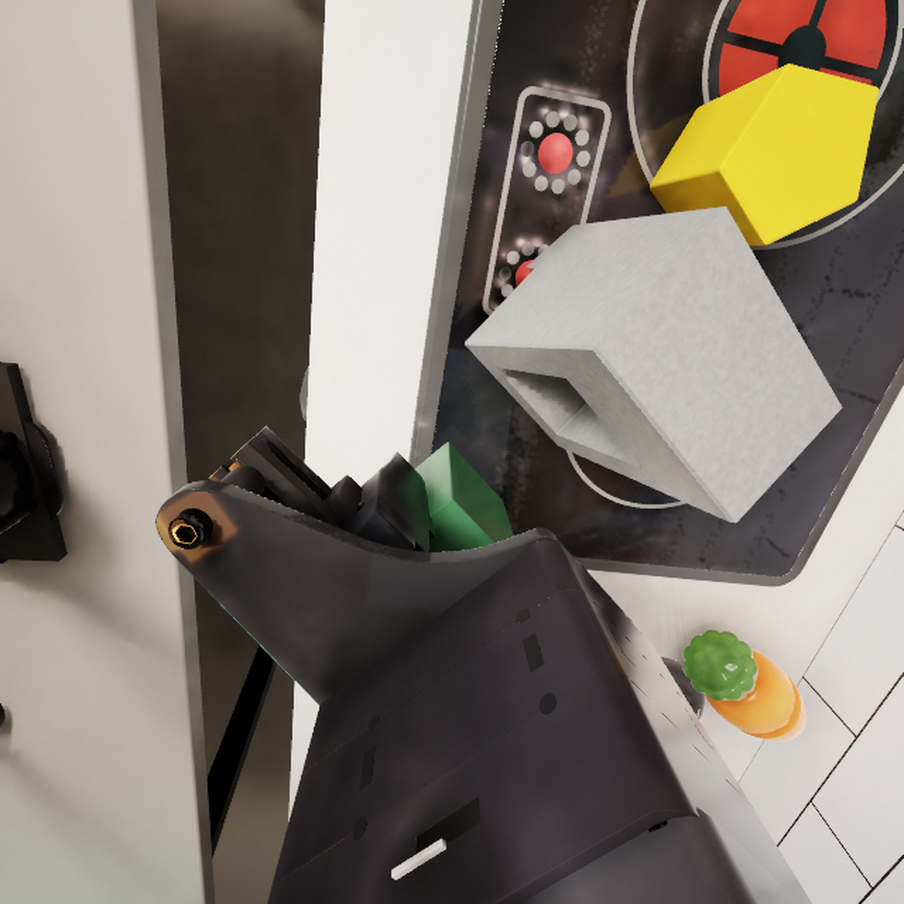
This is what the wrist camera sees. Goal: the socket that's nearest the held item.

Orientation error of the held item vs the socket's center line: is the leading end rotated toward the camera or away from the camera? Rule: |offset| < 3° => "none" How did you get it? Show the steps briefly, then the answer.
If it were straight, the held item would be seen about 90° from end-on
It's seen about 102° from end-on
Its back end leans 102 - 90 = 12° away from the camera, so its leading end points toward the camera
Answer: Toward
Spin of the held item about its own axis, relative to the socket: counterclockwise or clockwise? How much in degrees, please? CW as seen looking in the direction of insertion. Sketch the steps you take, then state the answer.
Across its leading end, its midline runs from (450, 465) to (513, 532)
Matched to the socket, that would run from (450, 466) to (512, 530)
So it's rolled about 4° counterclockwise
Answer: Counterclockwise, 4°
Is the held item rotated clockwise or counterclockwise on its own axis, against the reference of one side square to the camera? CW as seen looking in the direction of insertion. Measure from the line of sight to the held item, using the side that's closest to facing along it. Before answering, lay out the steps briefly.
Across its leading end, its midline runs from (450, 465) to (513, 532)
Square to the camera, that would run from (452, 460) to (513, 540)
So it's rolled about 24° clockwise
Answer: Clockwise
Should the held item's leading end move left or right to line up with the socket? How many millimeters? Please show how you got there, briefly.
Leading end at (482, 500), socket at (560, 412)
Gap along the axis ≈ 31.5 mm
Pushed straight in, it lands at (565, 411)
Its miss has a component of 3.0 px right
Scale that way ≈ 3.8 px/mm
Offset = 3.0 / 3.8 = 0.8 mm
Answer: Left, 0.8 mm
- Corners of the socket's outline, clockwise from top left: (495, 367), (566, 378), (642, 468), (557, 434)
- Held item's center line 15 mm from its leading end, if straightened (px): (443, 542)
